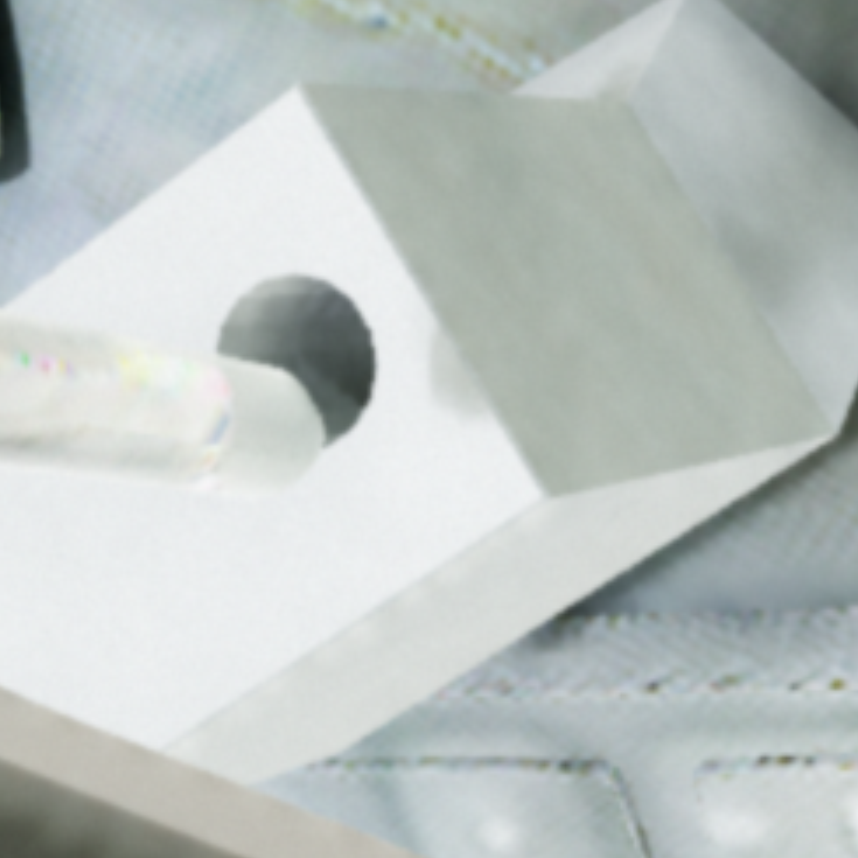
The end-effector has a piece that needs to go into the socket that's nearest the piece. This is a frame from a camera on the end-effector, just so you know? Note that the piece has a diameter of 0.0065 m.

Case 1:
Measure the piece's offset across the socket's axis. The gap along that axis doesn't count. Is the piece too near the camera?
Yes
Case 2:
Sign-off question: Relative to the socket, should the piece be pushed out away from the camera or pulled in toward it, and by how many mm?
Out away from the camera, 12.0 mm
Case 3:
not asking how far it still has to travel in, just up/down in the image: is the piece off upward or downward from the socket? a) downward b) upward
a
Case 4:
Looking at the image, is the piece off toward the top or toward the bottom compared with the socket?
It's off toward the bottom of the image.
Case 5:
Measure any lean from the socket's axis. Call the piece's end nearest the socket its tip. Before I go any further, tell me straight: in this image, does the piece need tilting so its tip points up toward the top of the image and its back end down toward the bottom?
Yes
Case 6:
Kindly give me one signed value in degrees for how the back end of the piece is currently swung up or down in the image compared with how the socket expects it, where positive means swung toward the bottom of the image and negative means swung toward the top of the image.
-8°
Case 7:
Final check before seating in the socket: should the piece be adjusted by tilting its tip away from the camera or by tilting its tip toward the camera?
It should be adjusted by tilting its tip 3° toward the camera.
